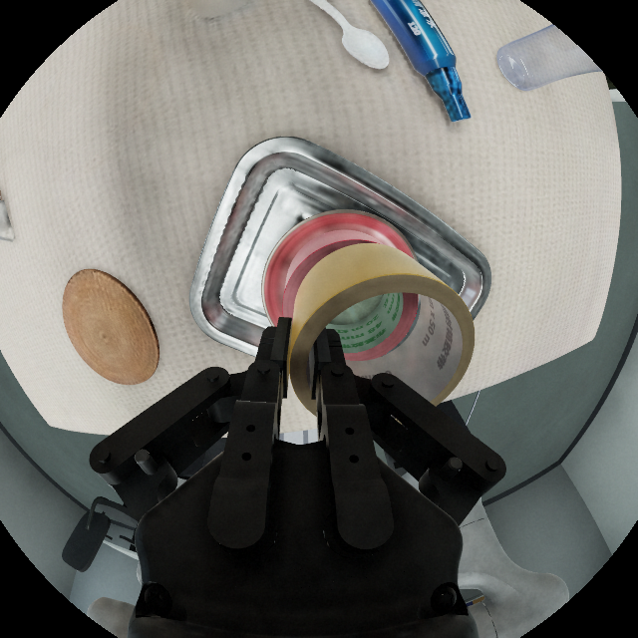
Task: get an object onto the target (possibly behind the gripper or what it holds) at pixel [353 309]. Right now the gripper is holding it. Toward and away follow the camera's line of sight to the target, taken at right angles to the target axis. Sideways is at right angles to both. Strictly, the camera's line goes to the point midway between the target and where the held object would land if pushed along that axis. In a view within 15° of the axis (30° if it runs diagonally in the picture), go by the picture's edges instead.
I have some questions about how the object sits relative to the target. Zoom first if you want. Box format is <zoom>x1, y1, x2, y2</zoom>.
<zoom>230, 170, 490, 430</zoom>
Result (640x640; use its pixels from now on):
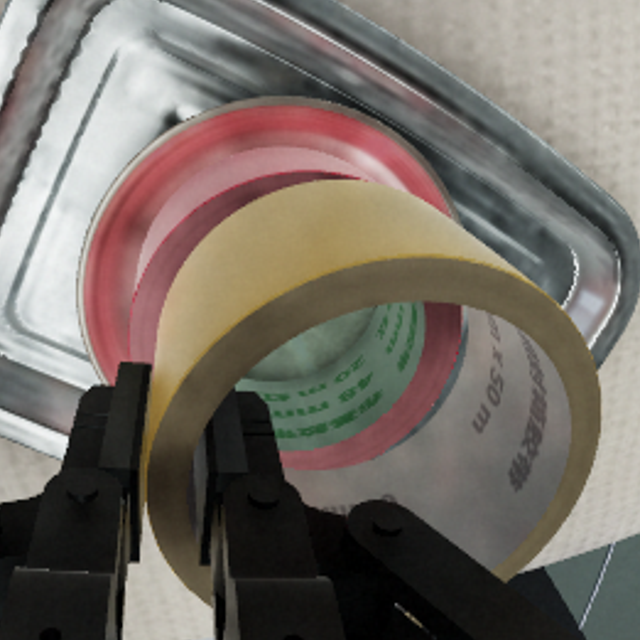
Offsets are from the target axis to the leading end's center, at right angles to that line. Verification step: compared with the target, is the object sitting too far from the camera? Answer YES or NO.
NO
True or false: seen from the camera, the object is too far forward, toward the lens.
True
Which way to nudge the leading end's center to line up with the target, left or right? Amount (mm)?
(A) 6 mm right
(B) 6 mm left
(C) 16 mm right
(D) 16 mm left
B
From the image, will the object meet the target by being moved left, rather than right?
Yes
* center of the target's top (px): (303, 344)
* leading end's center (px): (333, 353)
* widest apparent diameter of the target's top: 342 px
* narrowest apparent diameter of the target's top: 305 px
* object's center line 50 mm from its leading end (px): (383, 470)
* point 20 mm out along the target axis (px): (316, 376)
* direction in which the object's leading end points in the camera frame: [-0.04, -0.47, 0.88]
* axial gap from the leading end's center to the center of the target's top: 20 mm
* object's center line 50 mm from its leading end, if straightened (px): (388, 466)
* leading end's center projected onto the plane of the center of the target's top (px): (317, 322)
